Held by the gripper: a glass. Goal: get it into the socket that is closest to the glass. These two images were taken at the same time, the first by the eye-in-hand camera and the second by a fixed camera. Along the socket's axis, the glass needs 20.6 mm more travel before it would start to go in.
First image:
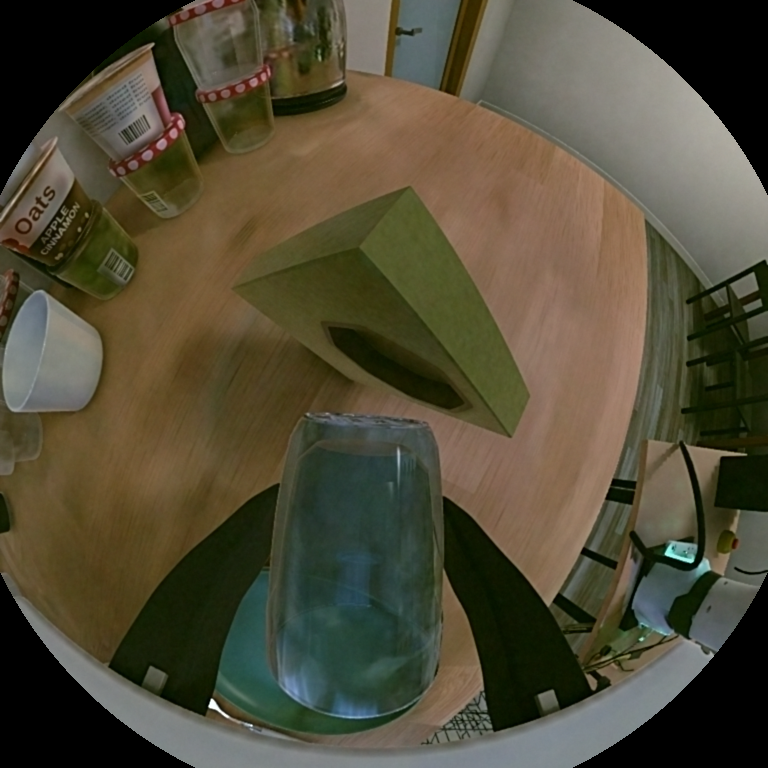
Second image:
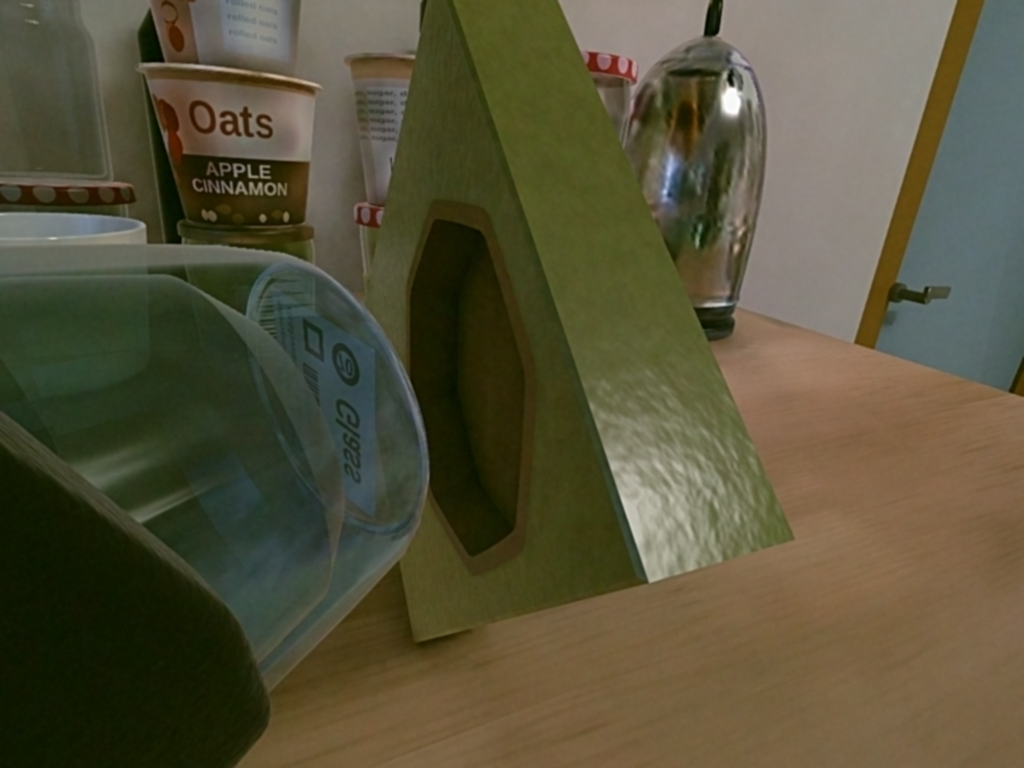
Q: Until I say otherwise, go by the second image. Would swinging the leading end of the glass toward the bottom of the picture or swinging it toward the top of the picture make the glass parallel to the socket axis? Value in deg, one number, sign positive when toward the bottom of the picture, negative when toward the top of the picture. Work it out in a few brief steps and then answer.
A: Leading end at (331, 402)
30 mm back along its center line: (129, 491)
If it were straight, that would be at (111, 424)
The difference has a component of 64.0 px toward the bottom of the picture
At about 7.46 px/mm, that's 64.0 / 7.46 = 8.6 mm
Its tail end leans asin(8.6 / 30) = 17° that way, so its leading end points toward the top of the picture
So: 17
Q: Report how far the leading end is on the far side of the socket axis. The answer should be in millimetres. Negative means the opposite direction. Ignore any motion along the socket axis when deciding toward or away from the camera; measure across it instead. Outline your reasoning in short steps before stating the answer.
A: The second image: leading end at (331, 402), socket at (452, 387)
The first image: leading end at (365, 417), socket at (393, 371)
Let g be the gap along the axis, d the offset away from the second image's camera, and s the offset downward in the second image
s ≈ 0.4 mm
In the second image it looks 19.8 mm out along the axis: 0.95 g + 0.31 d = 19.8
In the first image it looks -0.4 mm across the axis (right is positive): -0.91 d + 0.41 s = -0.4
Solving: g = 20.6 mm, d = 0.6 mm
So: 0.6
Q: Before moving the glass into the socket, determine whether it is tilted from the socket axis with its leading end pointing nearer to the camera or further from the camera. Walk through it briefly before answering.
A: If it were straight, the glass would be seen about 84° from end-on
It's seen about 63° from end-on
Its tail end leans 84 - 63 = 21° nearer to the camera, so its leading end points further from the camera
So: Further
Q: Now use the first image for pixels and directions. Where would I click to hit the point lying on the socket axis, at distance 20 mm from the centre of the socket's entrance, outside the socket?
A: (367, 416)
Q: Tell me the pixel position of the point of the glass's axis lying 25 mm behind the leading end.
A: (361, 481)
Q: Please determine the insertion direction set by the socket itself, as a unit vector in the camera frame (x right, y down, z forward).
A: [0.49, -0.85, 0.18]
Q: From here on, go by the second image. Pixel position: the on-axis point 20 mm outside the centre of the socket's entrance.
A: (335, 399)
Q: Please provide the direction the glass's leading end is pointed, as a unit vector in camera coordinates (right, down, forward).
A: [0.63, -0.35, 0.69]
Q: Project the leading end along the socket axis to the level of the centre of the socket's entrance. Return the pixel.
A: (451, 389)
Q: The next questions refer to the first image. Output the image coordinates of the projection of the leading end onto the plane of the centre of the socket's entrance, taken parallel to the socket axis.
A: (392, 371)
